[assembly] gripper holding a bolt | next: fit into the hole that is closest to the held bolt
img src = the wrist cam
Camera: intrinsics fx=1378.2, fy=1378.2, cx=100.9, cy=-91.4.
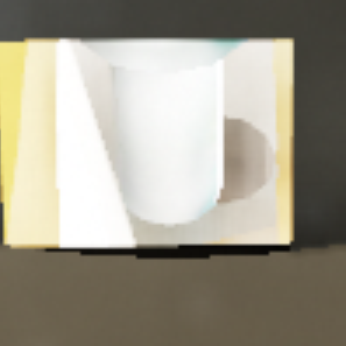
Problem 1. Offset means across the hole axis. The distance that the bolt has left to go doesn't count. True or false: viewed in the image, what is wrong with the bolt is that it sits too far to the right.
False
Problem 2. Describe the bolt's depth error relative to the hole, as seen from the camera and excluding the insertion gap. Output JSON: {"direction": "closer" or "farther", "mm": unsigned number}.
{"direction": "closer", "mm": 5.3}
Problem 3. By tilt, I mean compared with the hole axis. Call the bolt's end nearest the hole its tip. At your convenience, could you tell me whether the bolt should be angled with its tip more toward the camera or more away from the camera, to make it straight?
Away
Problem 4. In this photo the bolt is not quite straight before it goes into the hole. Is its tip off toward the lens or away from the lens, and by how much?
Toward the lens, 2°
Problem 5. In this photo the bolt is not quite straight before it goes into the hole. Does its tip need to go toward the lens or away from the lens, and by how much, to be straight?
Away from the lens, 2°
